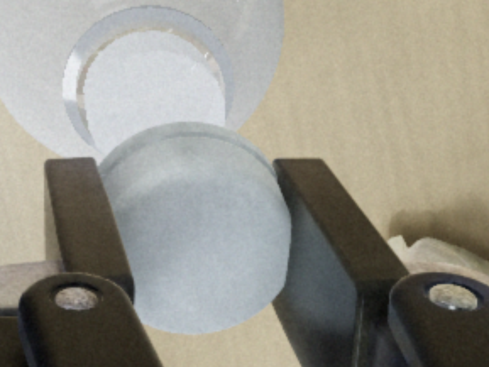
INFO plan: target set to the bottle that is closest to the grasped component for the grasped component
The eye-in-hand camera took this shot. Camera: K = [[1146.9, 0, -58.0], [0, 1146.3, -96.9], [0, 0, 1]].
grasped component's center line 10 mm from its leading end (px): (195, 249)
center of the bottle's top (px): (156, 115)
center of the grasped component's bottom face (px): (182, 206)
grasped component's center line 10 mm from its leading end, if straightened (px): (193, 244)

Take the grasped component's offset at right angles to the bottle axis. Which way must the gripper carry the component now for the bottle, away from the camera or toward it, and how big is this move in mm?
Toward the camera, 4 mm.

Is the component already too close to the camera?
No
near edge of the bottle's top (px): (137, 53)

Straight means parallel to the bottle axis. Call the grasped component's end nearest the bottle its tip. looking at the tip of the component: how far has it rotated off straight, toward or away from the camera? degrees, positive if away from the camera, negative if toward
-5.4°

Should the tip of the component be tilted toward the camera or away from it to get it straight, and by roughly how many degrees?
Away from the camera, 5.4°
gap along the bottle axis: 23 mm
